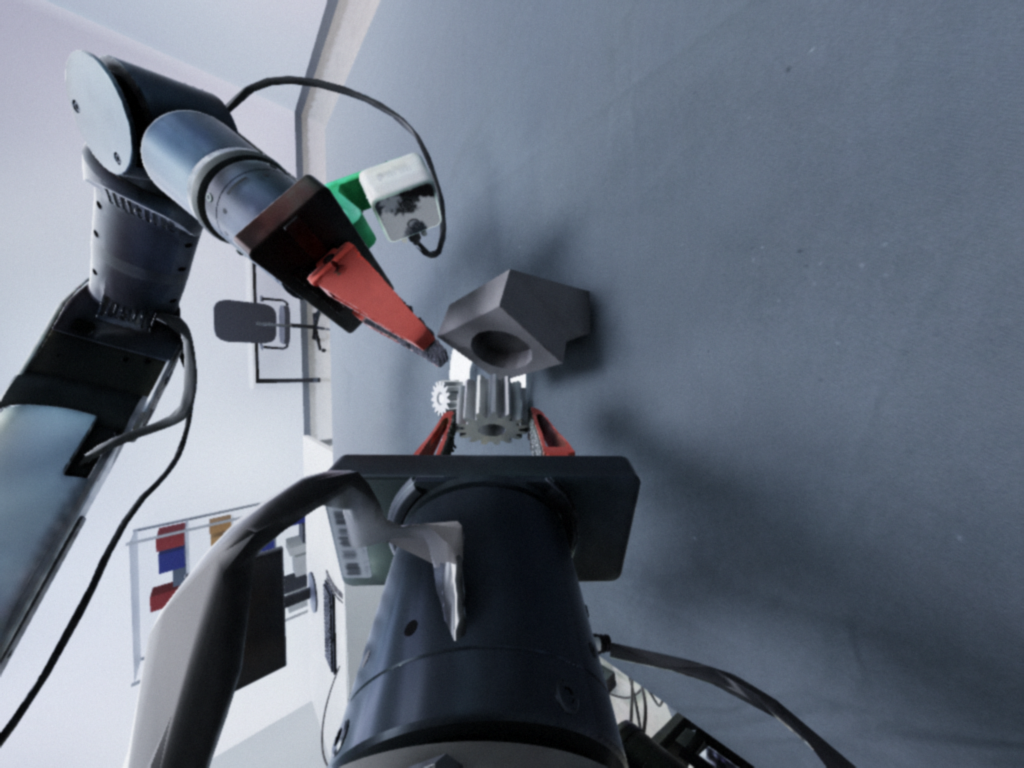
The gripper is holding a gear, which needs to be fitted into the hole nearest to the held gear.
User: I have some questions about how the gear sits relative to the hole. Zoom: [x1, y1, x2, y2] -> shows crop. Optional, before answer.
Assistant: [410, 250, 620, 460]
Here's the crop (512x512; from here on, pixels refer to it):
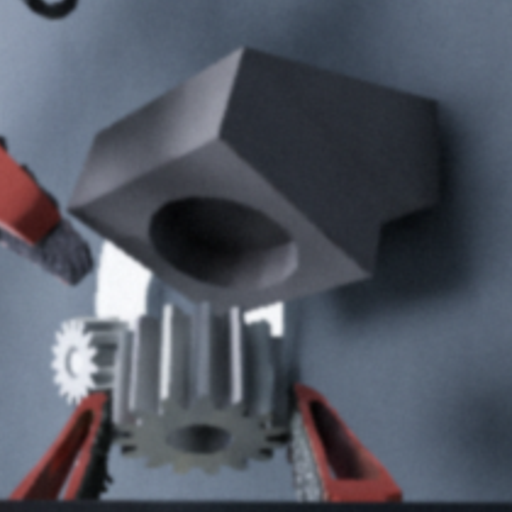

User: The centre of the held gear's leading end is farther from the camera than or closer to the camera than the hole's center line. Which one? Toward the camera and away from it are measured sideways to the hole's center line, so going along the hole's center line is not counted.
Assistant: Closer

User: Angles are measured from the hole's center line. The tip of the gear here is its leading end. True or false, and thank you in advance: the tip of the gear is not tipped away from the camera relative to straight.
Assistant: False

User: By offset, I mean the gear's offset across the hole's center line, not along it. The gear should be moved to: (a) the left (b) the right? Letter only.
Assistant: a

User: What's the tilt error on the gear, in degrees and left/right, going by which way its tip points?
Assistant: 12° left

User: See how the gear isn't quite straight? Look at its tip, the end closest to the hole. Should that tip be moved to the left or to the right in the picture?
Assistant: Right
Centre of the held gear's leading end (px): [200, 349]
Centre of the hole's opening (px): [222, 246]
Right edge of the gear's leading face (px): [282, 356]
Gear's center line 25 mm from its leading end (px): [199, 439]
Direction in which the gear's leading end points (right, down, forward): [-0.02, -0.83, 0.55]
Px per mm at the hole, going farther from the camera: 1.9
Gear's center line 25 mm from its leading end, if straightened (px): [176, 440]
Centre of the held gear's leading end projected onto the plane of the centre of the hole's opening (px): [234, 221]
